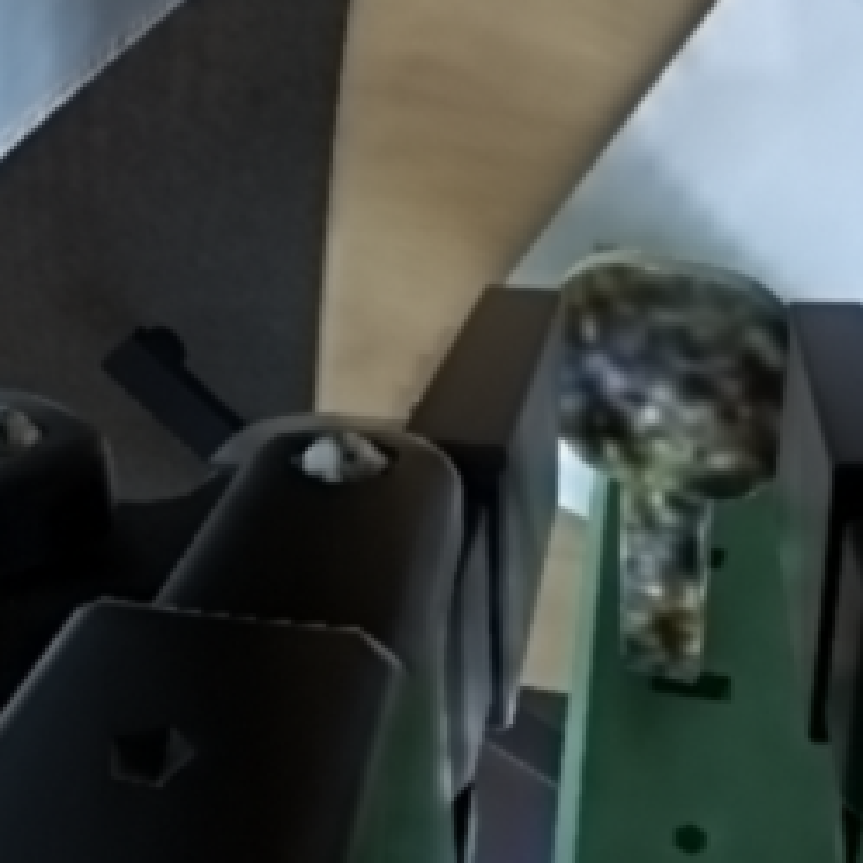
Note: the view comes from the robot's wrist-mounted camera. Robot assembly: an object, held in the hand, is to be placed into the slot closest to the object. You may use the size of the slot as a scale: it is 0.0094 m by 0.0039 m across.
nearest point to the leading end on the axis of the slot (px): x=696, y=670
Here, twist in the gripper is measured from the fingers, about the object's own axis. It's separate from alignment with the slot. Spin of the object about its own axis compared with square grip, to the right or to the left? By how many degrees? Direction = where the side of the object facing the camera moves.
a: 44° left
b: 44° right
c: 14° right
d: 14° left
d
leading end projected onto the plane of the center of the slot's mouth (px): x=656, y=679
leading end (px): x=661, y=666
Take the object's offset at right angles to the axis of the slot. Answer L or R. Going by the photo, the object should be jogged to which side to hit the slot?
R
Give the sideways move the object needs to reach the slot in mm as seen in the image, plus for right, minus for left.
+3.8 mm
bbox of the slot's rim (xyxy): [649, 664, 731, 702]
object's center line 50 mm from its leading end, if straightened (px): x=786, y=315
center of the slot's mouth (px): x=691, y=683
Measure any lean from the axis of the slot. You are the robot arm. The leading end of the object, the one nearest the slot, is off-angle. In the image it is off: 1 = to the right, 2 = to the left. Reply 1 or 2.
1
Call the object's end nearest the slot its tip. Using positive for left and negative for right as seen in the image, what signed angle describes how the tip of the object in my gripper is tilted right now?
-11°
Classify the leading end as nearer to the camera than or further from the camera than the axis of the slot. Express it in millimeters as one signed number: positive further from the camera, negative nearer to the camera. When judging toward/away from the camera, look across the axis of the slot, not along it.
-1.2
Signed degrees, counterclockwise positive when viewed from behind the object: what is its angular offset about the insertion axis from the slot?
-15
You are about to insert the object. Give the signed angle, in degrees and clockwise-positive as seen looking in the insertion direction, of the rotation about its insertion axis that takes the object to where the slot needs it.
-15°
